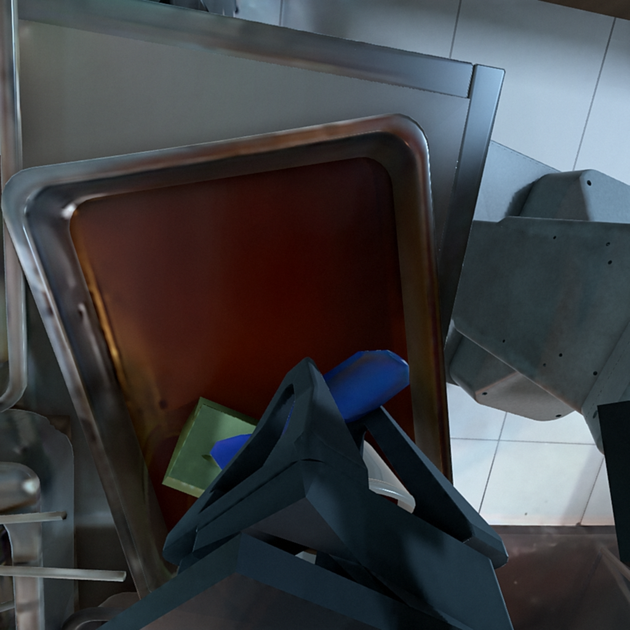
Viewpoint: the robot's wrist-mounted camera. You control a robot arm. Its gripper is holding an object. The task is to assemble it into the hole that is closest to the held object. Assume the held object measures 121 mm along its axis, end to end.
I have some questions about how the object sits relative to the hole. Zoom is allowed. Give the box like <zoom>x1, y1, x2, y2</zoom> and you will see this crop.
<zoom>150, 310, 420, 580</zoom>
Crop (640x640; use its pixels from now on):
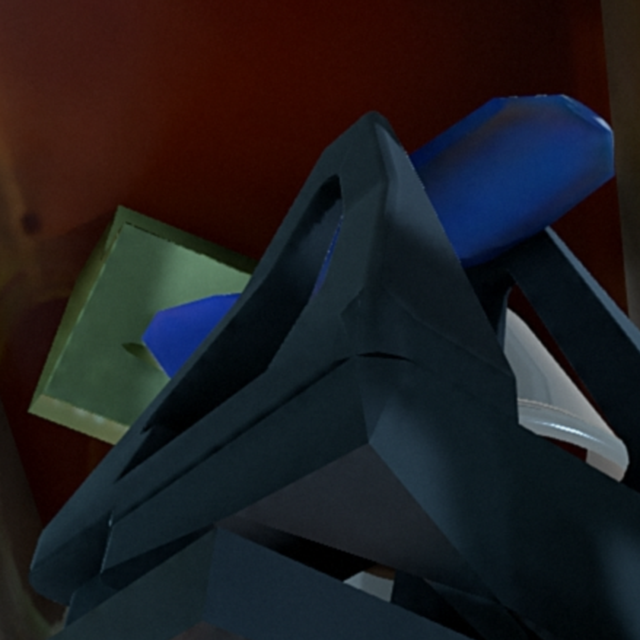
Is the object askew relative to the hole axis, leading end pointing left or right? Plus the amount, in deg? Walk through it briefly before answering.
Leading end at x=178, y=375
50 mm back along its center line: x=311, y=294
If it were straight, that would be at x=232, y=344
The difference has a component of 82.1 px right
At about 5.15 px/mm, that's 82.1 / 5.15 = 15.9 mm
Its tail end leans asin(15.9 / 50) = 19° that way, so its leading end points left
Answer: 19 degrees left
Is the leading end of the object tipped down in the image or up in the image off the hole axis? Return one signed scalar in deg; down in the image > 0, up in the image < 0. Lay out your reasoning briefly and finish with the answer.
Leading end at x=178, y=375
50 mm back along its center line: x=311, y=294
If it were straight, that would be at x=232, y=344
The difference has a component of 59.0 px up in the image
At about 5.52 px/mm, that's 59.0 / 5.52 = 10.7 mm
Its tail end leans asin(10.7 / 50) = 12° that way, so its leading end points down in the image
Answer: 12
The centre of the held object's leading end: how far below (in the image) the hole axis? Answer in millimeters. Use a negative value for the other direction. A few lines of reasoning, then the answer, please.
Leading end at x=178, y=375, hole at x=187, y=368
Gap along the axis ≈ 25.2 mm
Pushed straight in, it lands at x=158, y=386
Its miss has a component of 19.6 px down in the image
Scale that way ≈ 4.3 px/mm
Offset = 19.6 / 4.3 = 4.6 mm
Answer: 4.6
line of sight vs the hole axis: 13 degrees
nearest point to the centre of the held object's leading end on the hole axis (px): x=209, y=355
